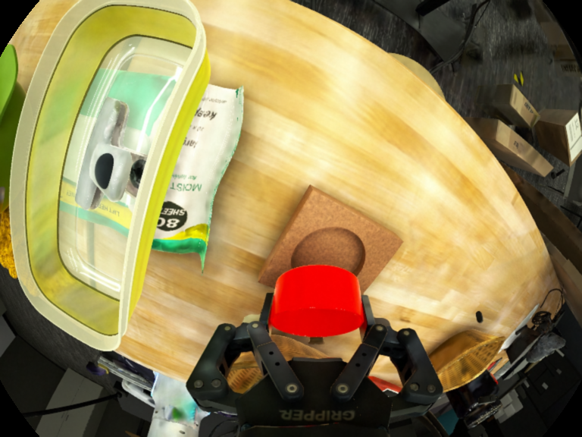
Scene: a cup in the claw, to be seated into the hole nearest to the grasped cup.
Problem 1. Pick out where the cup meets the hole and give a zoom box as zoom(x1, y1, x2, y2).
zoom(240, 200, 420, 380)
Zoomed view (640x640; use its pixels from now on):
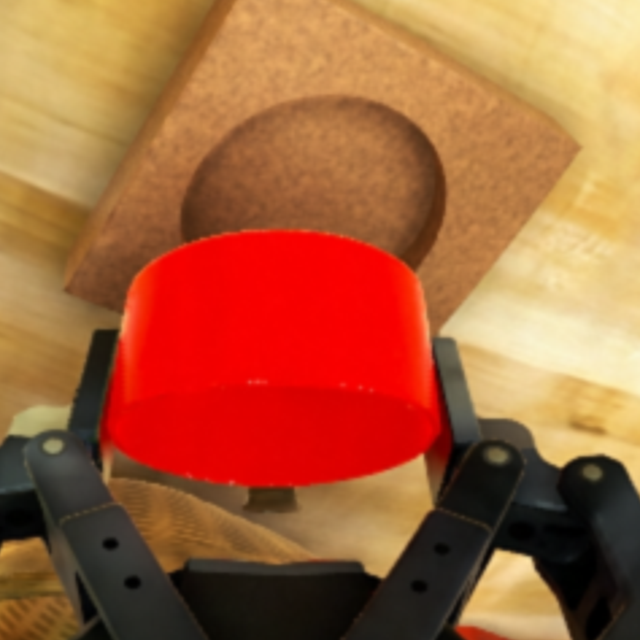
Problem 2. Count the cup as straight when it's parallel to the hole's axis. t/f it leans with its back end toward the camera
false
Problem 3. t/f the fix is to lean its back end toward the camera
true
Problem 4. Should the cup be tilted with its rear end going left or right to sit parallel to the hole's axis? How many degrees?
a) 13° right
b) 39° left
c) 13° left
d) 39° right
a
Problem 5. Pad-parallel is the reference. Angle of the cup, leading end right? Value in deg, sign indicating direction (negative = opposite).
-1
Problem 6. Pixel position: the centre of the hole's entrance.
(316, 219)
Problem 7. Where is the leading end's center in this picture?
(275, 305)
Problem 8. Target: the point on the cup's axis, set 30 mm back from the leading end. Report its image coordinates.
(273, 423)
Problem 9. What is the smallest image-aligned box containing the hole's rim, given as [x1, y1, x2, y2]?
[179, 94, 446, 324]
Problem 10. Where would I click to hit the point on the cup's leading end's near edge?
(232, 228)
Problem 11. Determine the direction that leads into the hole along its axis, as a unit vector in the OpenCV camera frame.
[-0.05, -0.38, 0.92]
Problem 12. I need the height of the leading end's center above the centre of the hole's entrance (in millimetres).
29.7 mm
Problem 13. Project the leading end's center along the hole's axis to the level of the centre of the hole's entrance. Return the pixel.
(259, 236)
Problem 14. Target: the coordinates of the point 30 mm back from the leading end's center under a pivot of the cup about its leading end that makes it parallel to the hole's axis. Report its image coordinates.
(295, 393)
